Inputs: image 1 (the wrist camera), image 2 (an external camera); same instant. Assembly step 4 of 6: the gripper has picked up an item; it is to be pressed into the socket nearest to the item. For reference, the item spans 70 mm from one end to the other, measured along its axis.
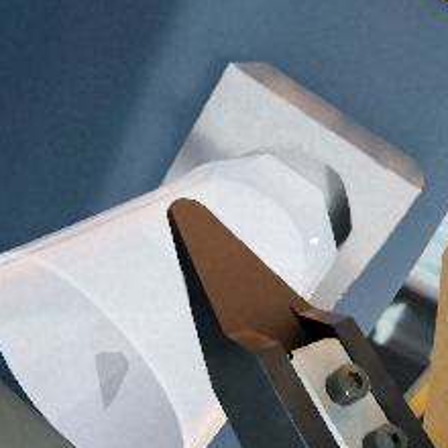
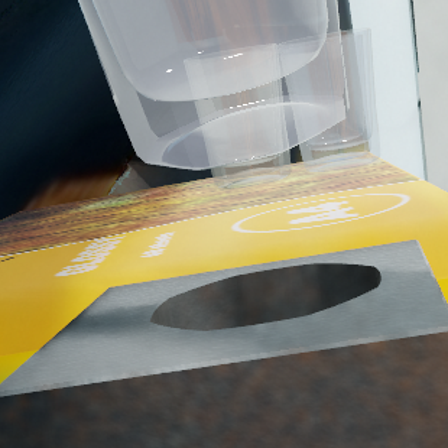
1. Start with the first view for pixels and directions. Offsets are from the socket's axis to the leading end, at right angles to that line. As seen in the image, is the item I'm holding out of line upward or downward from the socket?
upward

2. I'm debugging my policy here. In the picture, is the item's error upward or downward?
Upward

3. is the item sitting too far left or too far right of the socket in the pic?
too far right

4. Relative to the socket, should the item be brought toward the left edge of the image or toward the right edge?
It should be brought toward the left edge.

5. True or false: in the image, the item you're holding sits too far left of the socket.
False

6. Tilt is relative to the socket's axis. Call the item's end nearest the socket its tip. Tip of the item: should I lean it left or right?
Left.

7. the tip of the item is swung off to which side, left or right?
right

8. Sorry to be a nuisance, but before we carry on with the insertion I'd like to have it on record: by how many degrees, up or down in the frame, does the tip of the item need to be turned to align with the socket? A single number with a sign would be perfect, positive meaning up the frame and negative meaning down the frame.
-10°
